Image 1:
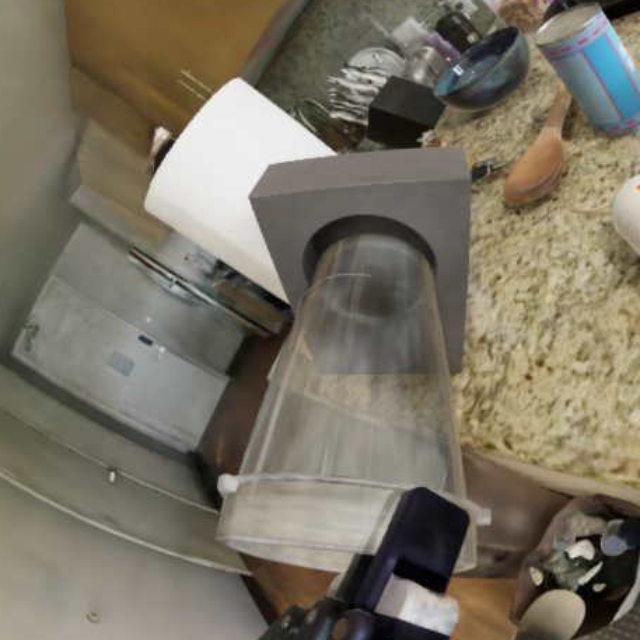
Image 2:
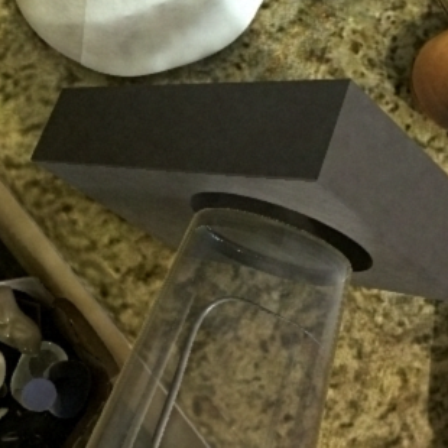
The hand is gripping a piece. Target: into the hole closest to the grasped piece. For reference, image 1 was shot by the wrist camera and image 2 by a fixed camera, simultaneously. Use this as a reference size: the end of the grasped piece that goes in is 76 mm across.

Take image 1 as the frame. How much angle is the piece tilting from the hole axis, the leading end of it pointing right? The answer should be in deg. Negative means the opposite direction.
-1

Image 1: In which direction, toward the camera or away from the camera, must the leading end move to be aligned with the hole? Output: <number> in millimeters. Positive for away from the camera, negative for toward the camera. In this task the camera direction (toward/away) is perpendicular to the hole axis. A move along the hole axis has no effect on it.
-3.6

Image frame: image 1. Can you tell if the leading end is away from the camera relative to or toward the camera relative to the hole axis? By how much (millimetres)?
away, 3.6 mm

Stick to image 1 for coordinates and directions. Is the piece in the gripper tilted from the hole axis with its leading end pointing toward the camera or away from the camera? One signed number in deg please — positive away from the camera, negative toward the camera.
0

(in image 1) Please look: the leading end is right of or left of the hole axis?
right

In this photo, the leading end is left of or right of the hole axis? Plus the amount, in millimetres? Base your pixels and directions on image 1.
right, 3.5 mm
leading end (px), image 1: (373, 279)
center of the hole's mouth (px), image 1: (369, 271)
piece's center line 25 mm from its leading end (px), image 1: (370, 309)
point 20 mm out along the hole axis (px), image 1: (365, 295)
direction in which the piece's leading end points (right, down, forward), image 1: [0.07, -0.75, 0.66]
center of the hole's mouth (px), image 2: (278, 233)
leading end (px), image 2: (272, 239)
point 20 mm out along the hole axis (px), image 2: (263, 277)
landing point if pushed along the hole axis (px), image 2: (274, 235)
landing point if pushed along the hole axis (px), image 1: (374, 276)
